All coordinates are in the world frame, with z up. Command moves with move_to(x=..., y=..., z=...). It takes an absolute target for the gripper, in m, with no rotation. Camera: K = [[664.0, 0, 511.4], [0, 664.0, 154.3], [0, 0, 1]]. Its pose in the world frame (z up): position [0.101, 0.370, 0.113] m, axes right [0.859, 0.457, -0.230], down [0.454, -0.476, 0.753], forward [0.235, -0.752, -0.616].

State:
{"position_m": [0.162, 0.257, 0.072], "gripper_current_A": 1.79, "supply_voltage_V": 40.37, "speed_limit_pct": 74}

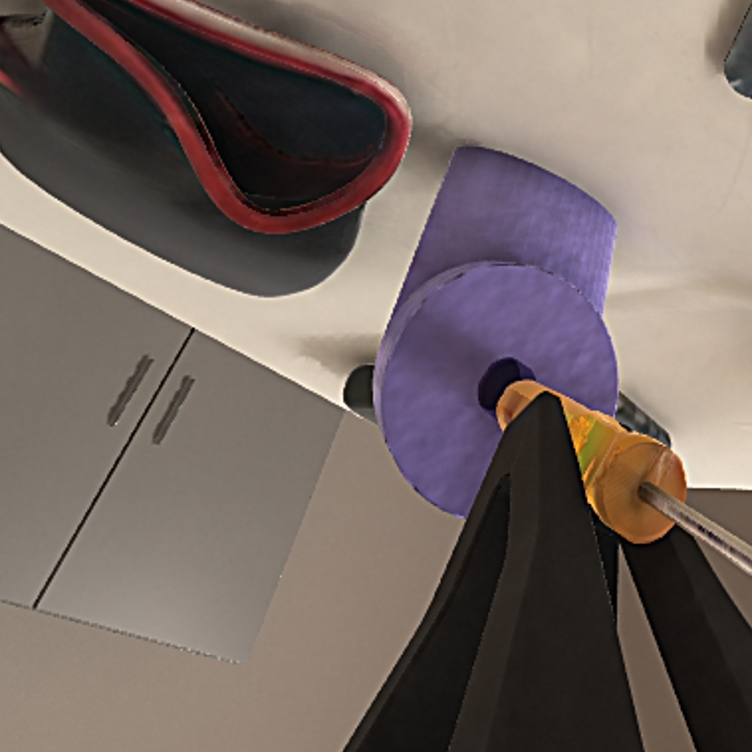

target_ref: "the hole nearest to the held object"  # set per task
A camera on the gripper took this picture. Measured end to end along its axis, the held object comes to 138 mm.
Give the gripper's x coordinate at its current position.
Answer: 0.162 m
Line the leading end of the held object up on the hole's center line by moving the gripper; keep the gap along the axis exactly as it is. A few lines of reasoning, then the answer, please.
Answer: Now at [0.162, 0.257, 0.072]
Move by [-0.004, 0.001, -0.002]
x: 0.162 - 0.004 = 0.158
y: 0.257 + 0.001 = 0.258
z: 0.072 - 0.002 = 0.070
=> move_to(x=0.158, y=0.258, z=0.070)
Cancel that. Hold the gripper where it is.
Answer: move_to(x=0.162, y=0.257, z=0.072)
